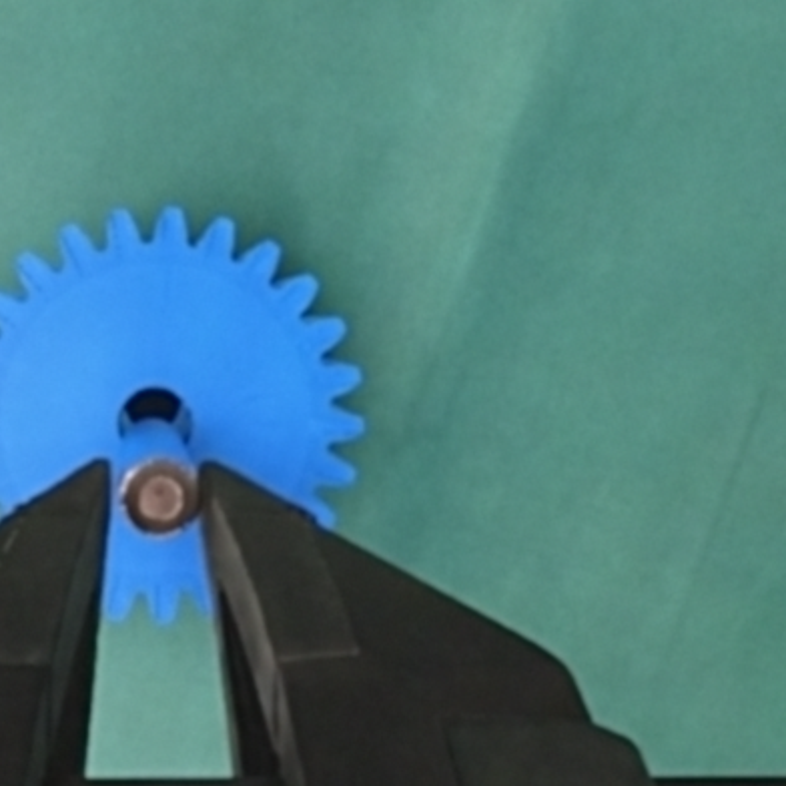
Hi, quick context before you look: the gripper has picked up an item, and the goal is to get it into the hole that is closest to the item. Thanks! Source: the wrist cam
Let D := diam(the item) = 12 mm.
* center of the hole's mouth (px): [155, 423]
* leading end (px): [151, 449]
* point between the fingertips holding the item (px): [155, 476]
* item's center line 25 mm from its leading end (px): [155, 470]
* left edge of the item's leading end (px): [120, 449]
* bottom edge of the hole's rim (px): [155, 458]
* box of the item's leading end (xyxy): [120, 418, 182, 479]
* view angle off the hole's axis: 6.4 degrees
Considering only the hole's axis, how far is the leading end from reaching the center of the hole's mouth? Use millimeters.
Can't tell exactly from nearly end-on: about 0 to 19 mm. A look from the side would settle it.
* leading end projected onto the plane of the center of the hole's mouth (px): [151, 447]
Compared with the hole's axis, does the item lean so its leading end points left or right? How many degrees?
0.7 degrees left
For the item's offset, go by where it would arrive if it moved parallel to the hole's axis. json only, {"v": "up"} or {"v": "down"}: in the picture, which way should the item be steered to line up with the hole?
{"v": "up"}
